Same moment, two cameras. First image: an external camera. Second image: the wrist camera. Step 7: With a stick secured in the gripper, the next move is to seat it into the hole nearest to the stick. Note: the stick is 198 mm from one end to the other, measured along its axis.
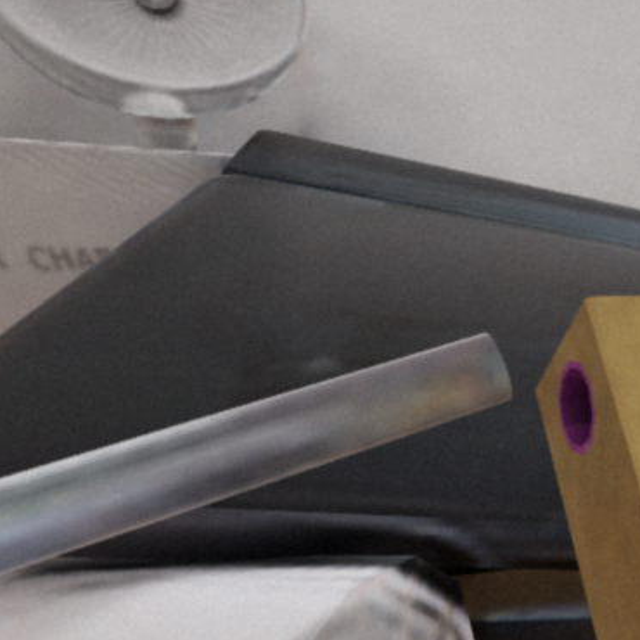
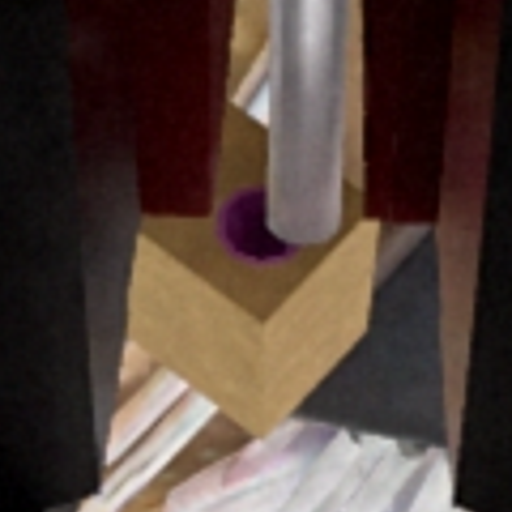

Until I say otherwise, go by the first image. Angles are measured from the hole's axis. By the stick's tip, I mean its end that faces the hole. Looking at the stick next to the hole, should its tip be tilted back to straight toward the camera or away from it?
Its tip should be tilted back away from the camera.
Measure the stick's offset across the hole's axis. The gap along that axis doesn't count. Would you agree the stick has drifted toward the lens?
No
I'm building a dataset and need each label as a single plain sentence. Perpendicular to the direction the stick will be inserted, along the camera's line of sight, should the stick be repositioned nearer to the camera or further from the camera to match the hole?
It should be repositioned nearer to the camera.
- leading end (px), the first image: [499, 365]
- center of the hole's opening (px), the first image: [575, 407]
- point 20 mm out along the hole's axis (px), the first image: [358, 429]
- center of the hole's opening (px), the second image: [262, 224]
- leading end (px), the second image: [303, 221]
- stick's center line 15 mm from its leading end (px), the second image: [307, 101]
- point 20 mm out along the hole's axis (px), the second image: [263, 113]
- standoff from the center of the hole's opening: 6.7 mm
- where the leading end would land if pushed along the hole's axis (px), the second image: [302, 255]
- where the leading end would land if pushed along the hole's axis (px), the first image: [564, 361]
